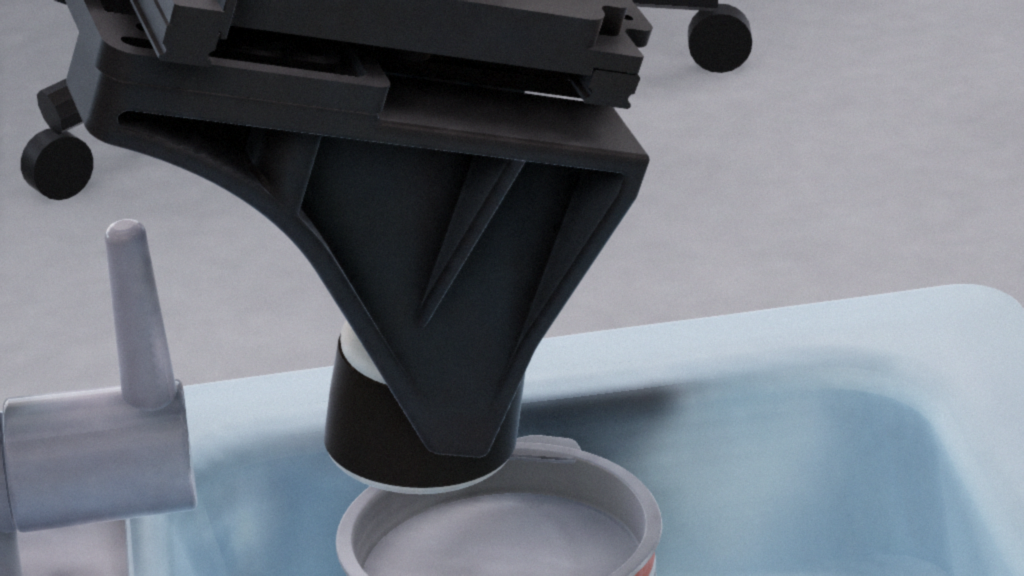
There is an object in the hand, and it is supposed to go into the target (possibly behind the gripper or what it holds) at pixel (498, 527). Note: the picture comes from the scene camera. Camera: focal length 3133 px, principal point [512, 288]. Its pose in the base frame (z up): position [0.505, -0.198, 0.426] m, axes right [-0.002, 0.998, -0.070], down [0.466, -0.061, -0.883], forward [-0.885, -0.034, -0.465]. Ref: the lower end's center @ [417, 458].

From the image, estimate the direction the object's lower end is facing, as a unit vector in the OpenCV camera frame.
[-0.11, 0.85, 0.52]
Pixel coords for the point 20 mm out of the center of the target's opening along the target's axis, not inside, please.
[491, 443]
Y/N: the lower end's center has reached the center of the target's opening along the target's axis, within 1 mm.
no
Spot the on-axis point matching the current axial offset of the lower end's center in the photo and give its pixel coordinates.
[489, 418]
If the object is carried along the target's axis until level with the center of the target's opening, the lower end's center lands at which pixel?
[427, 568]
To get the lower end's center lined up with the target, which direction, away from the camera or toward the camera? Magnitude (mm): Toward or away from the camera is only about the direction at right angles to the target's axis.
13.0 mm away
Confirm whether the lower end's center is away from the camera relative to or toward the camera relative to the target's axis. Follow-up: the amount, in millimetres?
13.0 mm toward
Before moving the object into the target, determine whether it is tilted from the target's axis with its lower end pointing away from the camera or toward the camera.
away
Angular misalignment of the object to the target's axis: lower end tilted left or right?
left
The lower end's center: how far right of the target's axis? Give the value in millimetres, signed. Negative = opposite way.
-15.0
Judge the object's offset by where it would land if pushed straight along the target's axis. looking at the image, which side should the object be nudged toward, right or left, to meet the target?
right
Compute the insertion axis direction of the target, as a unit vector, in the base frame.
[0.00, 0.00, -1.00]
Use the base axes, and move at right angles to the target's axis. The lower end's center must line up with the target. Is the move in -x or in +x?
-x
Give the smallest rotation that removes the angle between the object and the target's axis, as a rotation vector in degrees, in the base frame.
[10, -4, 0]
